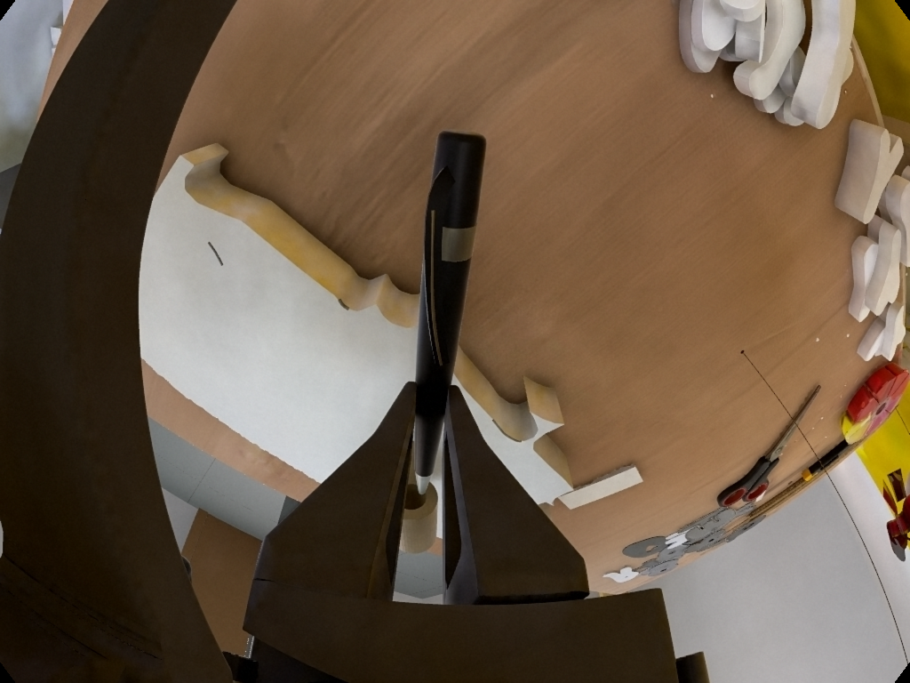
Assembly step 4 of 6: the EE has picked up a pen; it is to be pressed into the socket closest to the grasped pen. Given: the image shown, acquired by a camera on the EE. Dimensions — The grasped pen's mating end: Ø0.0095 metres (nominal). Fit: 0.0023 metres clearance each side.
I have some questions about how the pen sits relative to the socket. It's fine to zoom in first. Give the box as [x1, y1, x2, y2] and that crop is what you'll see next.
[360, 450, 460, 550]
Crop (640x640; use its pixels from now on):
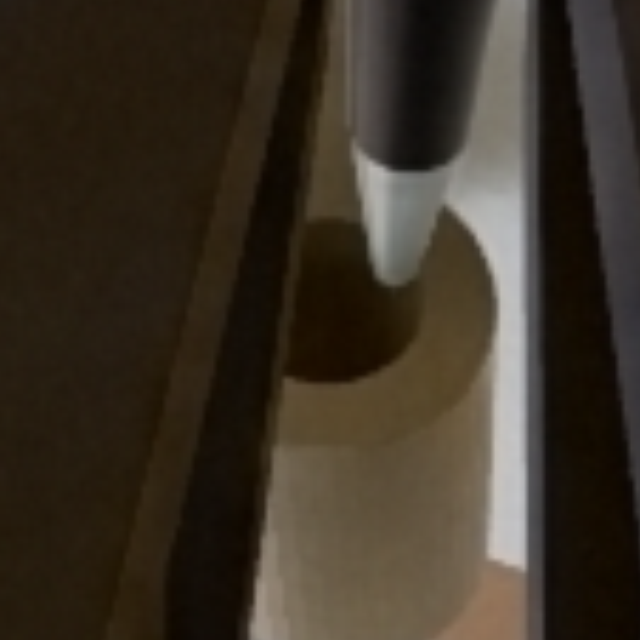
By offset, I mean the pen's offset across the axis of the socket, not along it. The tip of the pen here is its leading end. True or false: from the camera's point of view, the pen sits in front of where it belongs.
False
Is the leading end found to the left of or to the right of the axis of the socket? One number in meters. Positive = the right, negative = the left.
0.0049
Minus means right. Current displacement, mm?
-4.9 mm
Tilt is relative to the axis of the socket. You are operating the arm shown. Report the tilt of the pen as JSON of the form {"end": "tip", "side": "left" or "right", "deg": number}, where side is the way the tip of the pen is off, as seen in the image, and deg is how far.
{"end": "tip", "side": "left", "deg": 3}
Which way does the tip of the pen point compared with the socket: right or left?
Left
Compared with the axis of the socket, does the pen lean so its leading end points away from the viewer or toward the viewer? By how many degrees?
Away, 1°
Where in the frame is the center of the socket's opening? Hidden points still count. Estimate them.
(326, 299)
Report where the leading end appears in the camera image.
(394, 274)
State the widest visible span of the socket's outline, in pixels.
196 px
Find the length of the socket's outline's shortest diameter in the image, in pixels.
165 px
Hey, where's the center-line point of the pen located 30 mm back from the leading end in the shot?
(417, 35)
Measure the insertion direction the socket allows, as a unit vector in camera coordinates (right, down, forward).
[-0.05, 0.81, 0.59]
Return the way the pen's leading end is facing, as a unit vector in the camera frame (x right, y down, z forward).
[-0.11, 0.79, 0.60]
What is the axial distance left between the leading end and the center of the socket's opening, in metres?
0.0004 m
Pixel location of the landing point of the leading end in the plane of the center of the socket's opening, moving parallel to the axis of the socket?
(394, 277)
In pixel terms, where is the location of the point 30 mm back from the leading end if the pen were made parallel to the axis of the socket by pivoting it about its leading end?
(388, 26)
